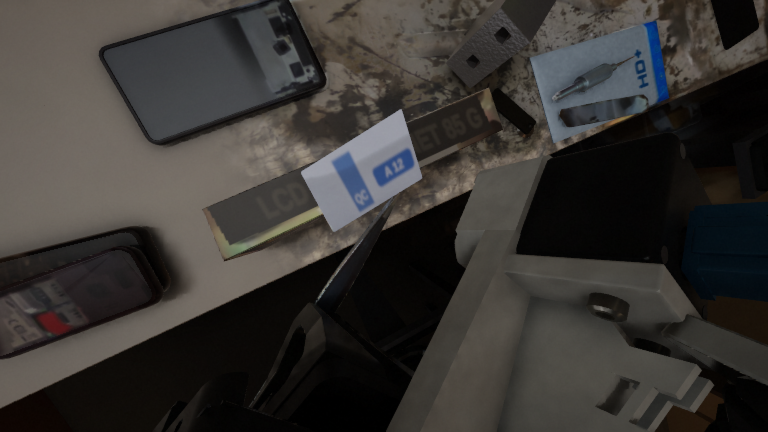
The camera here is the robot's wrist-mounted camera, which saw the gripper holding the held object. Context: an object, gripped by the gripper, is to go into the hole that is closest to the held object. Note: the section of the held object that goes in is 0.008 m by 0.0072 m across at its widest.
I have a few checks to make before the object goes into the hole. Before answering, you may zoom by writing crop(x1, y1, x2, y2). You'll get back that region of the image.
crop(300, 0, 580, 280)
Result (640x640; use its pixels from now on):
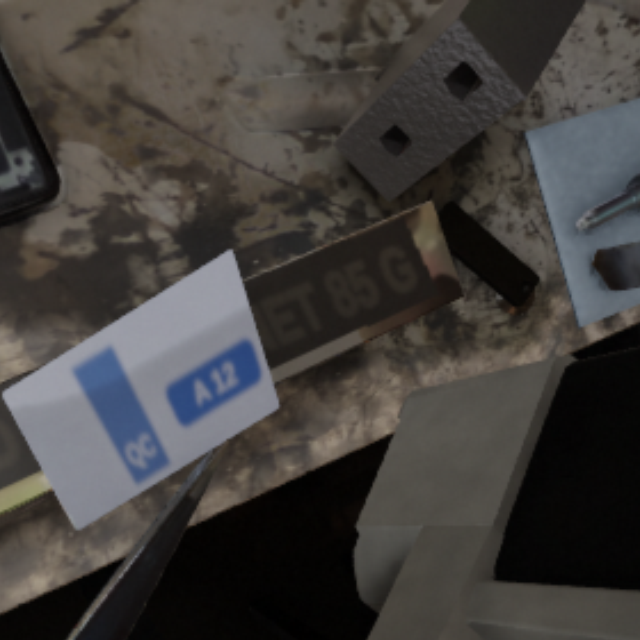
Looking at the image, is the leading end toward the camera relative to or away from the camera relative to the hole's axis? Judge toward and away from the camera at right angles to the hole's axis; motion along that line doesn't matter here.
away
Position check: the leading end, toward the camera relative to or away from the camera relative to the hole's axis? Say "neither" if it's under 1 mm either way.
away
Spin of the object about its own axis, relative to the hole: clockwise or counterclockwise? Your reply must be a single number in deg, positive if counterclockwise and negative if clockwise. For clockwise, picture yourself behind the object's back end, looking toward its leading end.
-2
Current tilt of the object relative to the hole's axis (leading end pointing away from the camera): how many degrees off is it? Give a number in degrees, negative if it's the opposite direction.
-4
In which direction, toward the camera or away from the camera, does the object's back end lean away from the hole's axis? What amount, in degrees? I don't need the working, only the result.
away, 4°
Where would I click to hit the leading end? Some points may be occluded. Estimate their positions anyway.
(223, 440)
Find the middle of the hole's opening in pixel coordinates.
(462, 82)
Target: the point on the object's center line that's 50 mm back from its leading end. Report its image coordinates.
(115, 610)
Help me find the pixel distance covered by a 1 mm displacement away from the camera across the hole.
3.3
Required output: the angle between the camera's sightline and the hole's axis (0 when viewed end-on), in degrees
36°
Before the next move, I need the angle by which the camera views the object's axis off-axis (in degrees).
71°
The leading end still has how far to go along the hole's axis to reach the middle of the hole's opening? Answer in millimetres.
140.5 mm
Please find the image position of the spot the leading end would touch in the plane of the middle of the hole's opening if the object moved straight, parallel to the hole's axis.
(450, 97)
